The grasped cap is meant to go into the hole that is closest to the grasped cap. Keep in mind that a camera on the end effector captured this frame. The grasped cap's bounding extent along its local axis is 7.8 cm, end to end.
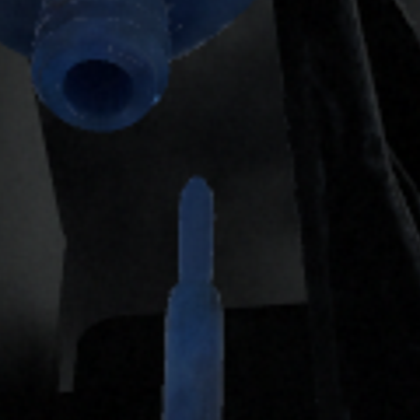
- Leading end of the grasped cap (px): (197, 182)
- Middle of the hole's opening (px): (98, 88)
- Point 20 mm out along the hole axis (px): (85, 242)
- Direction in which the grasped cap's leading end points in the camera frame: [0.00, -0.77, 0.63]

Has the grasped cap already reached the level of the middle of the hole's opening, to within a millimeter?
No
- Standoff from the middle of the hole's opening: 0.58 cm
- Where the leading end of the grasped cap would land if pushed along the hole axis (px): (198, 139)

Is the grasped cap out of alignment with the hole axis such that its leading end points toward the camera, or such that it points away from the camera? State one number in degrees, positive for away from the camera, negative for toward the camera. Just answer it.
-4

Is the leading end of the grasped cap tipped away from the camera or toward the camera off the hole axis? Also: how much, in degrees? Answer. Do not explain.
Toward, 4 deg

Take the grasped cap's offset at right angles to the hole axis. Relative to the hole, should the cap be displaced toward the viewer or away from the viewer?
Toward the viewer

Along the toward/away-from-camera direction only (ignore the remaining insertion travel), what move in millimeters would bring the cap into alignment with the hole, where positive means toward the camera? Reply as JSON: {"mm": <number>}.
{"mm": 5.5}
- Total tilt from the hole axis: 4 deg
